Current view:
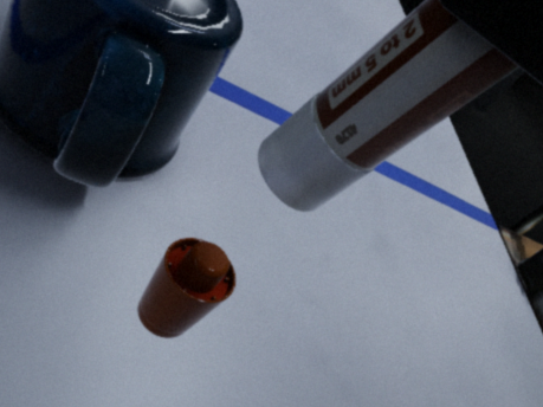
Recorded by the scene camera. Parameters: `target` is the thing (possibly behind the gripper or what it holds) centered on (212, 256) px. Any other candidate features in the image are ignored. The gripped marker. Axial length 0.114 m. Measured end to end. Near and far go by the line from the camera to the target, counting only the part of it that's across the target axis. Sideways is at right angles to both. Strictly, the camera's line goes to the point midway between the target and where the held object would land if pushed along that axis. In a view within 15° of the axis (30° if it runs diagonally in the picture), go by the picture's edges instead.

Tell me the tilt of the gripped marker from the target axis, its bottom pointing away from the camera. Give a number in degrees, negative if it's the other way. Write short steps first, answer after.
If it were straight, the gripped marker would be seen about 57° from end-on
It's seen about 54° from end-on
Its top leans 57 - 54 = 3° closer to the camera, so its bottom points farther from the camera
Answer: 3

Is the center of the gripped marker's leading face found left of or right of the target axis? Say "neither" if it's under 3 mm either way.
neither

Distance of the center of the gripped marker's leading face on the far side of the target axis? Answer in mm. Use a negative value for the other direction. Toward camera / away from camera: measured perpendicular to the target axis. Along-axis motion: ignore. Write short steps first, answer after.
Bottom at (291, 174), target at (212, 256)
Gap along the axis ≈ 30.7 mm
Pushed straight on, it lands at (222, 255)
Its miss has a component of 7.2 px farther from the camera
Scale that way ≈ 2.93 px/mm
Offset = 7.2 / 2.93 = 2.5 mm
Answer: 2.5

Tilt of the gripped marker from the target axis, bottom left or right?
Left

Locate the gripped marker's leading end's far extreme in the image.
(307, 156)

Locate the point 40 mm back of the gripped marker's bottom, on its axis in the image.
(446, 52)

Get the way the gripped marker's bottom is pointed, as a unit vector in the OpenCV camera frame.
[-0.68, 0.41, 0.61]

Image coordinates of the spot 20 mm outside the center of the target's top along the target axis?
(254, 205)

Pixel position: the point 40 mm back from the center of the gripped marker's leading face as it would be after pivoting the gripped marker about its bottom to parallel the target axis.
(423, 19)
